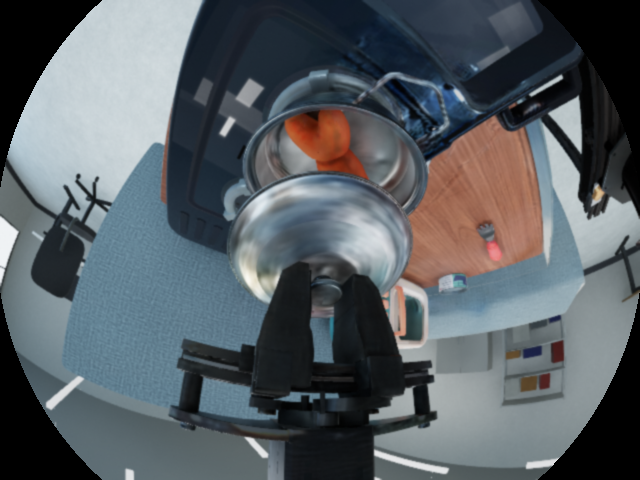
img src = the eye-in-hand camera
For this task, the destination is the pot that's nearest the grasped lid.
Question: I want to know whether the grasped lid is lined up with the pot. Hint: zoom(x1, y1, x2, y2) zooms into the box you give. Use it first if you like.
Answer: zoom(70, 0, 380, 310)
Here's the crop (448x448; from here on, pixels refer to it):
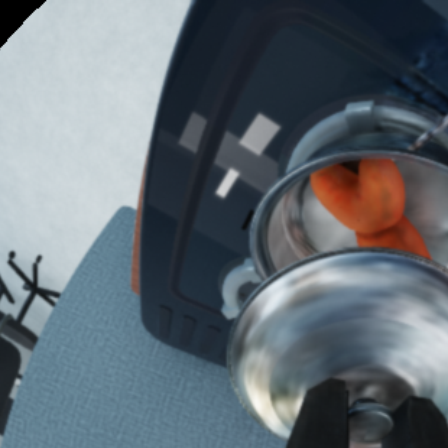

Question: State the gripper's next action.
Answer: Swing the grasped lid's back end 8 degrees left and 25 degrees farther from the camera, pivoting on its leading end. Move the grasped lid 1 mm right and 14 mm closer to the camera. Then guide it straight in.
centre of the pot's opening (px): (380,271)
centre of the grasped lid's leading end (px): (363,376)
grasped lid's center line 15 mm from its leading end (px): (366,408)
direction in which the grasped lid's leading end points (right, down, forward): [-0.05, -0.60, 0.80]

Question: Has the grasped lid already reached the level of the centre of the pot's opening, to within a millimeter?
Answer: no
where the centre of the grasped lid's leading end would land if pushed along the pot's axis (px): (373,293)
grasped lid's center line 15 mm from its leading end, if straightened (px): (358,417)
